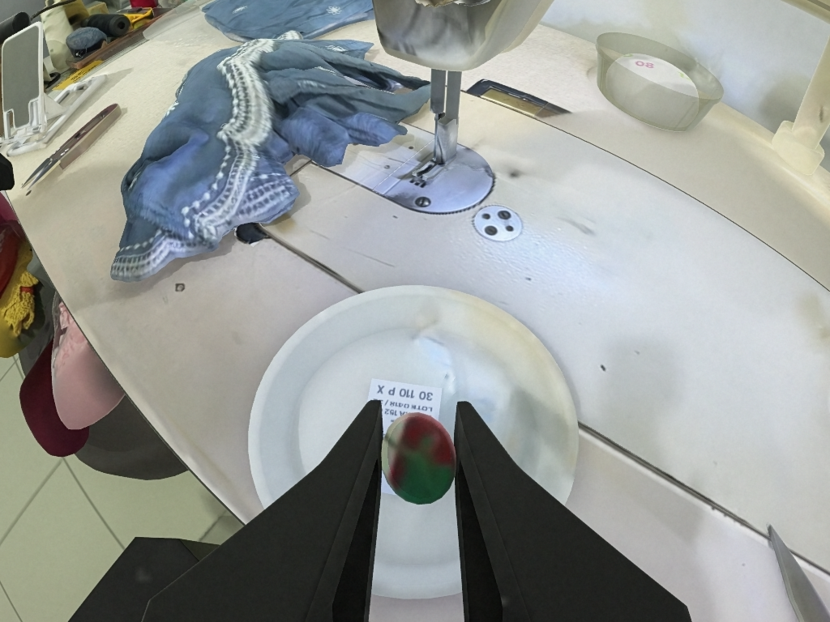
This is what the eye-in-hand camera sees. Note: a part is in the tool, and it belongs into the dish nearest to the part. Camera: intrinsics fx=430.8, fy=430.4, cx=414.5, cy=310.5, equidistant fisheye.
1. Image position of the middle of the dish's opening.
(413, 424)
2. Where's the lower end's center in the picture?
(417, 460)
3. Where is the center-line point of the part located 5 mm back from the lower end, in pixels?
(417, 458)
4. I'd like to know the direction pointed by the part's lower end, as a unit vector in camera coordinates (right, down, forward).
[0.01, 0.43, 0.90]
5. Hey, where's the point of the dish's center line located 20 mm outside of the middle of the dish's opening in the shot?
(413, 403)
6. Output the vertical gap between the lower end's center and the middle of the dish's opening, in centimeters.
1.99 cm
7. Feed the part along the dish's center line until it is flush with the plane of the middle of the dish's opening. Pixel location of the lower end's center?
(417, 474)
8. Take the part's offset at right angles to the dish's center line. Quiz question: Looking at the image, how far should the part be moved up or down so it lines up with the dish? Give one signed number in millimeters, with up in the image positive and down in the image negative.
+16.3 mm
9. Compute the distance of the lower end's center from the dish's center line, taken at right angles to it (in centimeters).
1.63 cm
